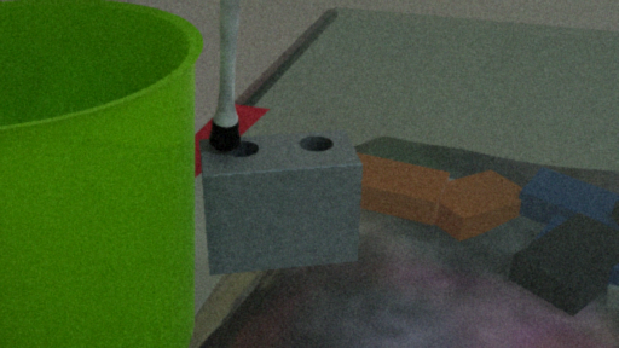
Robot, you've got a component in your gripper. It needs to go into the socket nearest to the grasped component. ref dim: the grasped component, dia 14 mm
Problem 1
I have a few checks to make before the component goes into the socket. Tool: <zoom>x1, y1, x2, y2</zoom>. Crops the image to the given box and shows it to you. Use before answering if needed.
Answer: <zoom>140, 50, 290, 200</zoom>
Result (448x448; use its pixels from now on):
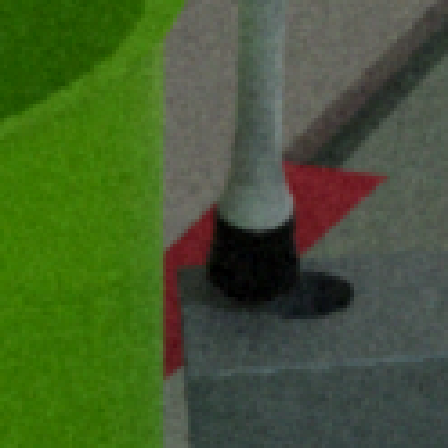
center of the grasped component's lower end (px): (252, 274)
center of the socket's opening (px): (302, 294)
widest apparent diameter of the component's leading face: 95 px
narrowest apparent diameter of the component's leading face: 60 px
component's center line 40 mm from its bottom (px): (261, 53)
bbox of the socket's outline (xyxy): [250, 271, 354, 318]
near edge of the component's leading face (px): (252, 306)
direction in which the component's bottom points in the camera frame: [-0.11, 0.73, 0.68]
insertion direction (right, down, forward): [-0.01, 0.87, 0.49]
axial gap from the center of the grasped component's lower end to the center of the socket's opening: 3 mm
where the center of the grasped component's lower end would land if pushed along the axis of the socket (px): (253, 292)

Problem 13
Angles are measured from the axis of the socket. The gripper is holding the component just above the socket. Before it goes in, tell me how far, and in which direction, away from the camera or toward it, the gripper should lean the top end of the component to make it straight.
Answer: 14 degrees, away from the camera

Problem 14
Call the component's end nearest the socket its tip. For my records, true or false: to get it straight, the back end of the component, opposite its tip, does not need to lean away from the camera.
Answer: False

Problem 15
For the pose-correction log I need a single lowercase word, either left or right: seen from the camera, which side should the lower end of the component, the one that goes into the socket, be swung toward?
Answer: right

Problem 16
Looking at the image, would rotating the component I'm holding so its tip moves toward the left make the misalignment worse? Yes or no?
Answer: Yes

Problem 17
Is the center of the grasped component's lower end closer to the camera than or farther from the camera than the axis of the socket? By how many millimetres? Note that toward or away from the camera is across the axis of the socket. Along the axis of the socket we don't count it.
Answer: farther, 1 mm

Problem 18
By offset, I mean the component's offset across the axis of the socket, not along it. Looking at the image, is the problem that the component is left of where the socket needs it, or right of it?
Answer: It's left of it.

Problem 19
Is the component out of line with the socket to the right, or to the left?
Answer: left
